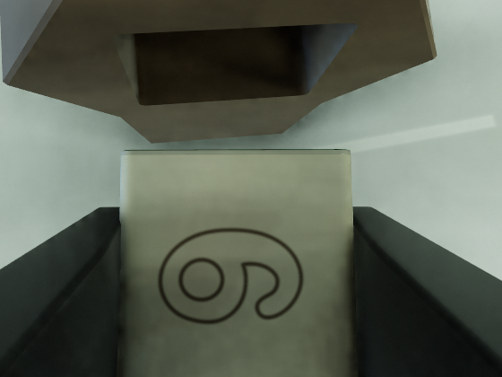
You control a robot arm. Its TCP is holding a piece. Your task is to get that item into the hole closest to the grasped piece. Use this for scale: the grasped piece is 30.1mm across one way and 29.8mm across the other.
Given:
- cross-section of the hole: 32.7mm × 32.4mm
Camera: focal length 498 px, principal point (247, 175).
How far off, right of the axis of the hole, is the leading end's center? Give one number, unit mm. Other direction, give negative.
0
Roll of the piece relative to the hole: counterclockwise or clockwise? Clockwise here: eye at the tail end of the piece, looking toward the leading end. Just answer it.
Counterclockwise
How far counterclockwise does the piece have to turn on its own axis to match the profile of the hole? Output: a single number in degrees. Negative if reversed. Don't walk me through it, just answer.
-5
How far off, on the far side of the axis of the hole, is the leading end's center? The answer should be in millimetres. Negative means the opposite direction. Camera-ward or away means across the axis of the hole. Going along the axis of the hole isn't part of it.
0
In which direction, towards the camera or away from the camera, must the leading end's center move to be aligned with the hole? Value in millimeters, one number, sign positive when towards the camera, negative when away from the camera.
0
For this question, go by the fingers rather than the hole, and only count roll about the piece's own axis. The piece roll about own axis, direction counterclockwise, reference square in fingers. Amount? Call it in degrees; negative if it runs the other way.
+3
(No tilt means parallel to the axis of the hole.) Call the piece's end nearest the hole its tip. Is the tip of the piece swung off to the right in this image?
Yes.
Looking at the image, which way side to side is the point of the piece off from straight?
Right
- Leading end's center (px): (237, 165)
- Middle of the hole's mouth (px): (230, 71)
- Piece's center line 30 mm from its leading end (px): (238, 364)
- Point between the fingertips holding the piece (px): (221, 240)
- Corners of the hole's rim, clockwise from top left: (110, 34), (361, 21), (307, 95), (140, 106)
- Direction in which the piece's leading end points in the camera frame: [-0.01, -0.99, 0.12]
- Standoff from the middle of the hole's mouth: 15 mm
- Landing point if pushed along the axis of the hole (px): (228, 71)
